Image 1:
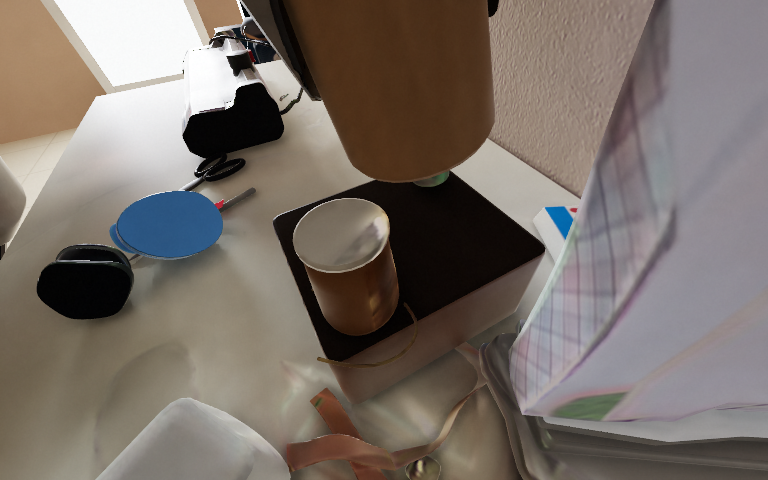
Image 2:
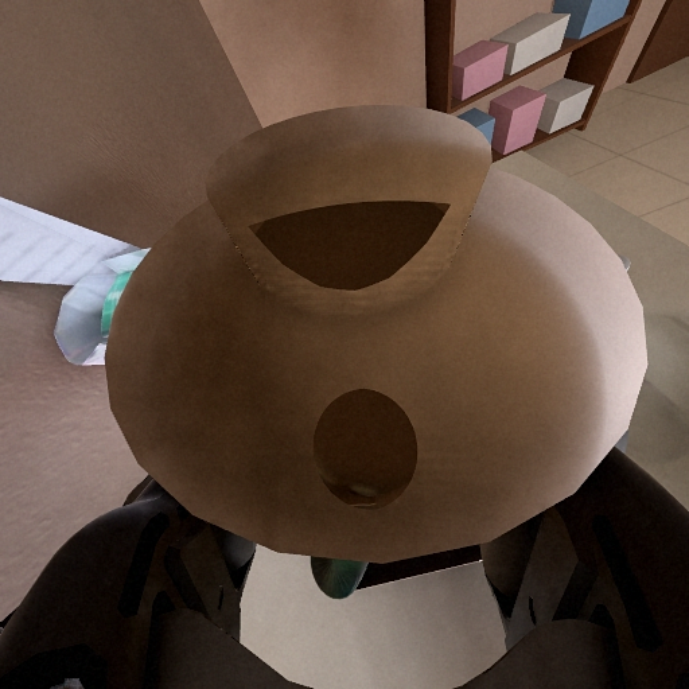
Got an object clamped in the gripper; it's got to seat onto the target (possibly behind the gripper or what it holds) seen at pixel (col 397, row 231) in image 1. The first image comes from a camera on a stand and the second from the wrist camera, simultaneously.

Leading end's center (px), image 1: (417, 134)
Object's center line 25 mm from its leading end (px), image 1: (405, 83)
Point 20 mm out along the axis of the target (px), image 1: (396, 209)
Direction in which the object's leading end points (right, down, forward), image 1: [0.30, 0.59, 0.75]
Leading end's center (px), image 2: (362, 424)
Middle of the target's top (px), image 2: (399, 461)
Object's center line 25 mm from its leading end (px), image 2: (362, 414)
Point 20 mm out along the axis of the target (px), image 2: (395, 460)
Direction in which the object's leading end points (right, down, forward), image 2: [0.09, 0.51, 0.86]
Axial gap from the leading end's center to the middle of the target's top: 78.6 mm
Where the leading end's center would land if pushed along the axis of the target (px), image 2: (387, 440)
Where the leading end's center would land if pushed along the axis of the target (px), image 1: (415, 244)
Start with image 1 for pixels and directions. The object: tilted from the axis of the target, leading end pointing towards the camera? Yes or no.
No
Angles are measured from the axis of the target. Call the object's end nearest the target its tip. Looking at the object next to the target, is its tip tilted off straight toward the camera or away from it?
Its tip is tilted off away from the camera.
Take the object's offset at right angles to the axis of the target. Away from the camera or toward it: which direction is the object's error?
Toward the camera.
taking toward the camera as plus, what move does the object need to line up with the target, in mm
-13.0 mm
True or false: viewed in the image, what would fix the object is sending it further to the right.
False
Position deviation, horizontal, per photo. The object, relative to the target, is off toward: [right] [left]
Right
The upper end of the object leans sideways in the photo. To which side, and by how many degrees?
Left, 13°
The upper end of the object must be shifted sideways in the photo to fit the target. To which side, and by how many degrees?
Right, 13°
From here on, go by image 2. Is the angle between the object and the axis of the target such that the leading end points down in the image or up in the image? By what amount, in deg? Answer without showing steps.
1 deg down
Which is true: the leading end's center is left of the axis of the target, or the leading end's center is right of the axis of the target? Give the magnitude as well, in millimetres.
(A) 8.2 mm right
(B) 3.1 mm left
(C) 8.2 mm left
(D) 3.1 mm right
C
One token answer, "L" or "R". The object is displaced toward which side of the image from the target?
L
